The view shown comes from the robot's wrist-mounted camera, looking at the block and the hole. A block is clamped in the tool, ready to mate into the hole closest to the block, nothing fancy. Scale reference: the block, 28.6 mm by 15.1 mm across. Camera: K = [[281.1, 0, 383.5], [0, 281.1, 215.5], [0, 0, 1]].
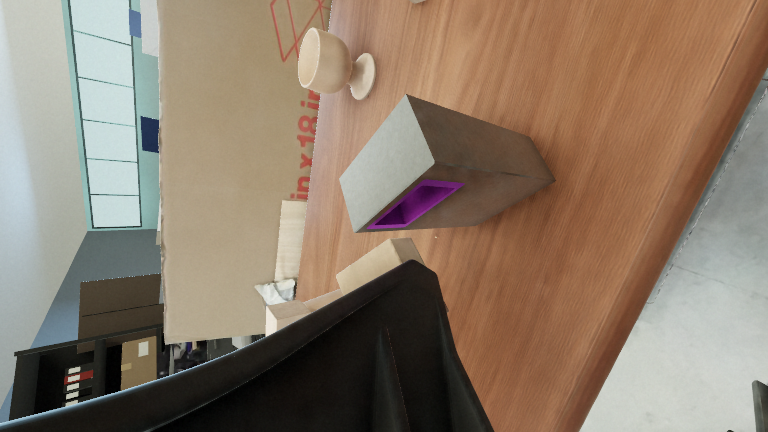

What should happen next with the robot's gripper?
Tilt the block's rear end 8.1 degrees left, pivoting on its leading end. Twist it 16.1 degrees counterclockwise, as seen from its rear end. Shift the block 21 mm right and 5 mm away from the camera. Then guide it straight in.
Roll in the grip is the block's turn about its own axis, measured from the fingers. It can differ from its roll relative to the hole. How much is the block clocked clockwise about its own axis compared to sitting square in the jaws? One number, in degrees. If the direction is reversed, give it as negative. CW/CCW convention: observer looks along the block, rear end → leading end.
6.2
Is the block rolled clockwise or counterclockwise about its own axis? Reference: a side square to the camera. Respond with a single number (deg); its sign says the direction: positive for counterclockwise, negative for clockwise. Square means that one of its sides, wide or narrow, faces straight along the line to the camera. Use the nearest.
35.7
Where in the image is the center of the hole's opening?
(412, 207)
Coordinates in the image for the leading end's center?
(372, 256)
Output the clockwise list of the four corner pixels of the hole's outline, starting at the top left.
(373, 225), (421, 185), (455, 188), (406, 224)
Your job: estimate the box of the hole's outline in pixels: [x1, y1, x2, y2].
[373, 185, 455, 225]
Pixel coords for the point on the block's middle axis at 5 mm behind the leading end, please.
(378, 268)
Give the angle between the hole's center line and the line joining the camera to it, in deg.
69.6 degrees
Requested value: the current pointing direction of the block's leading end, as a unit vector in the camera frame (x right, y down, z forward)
[-0.42, -0.85, 0.32]
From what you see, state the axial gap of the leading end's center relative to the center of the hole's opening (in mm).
15 mm
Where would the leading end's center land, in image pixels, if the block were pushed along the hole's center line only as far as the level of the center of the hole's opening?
(362, 220)
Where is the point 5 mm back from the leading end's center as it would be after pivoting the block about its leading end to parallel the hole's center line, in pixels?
(376, 268)
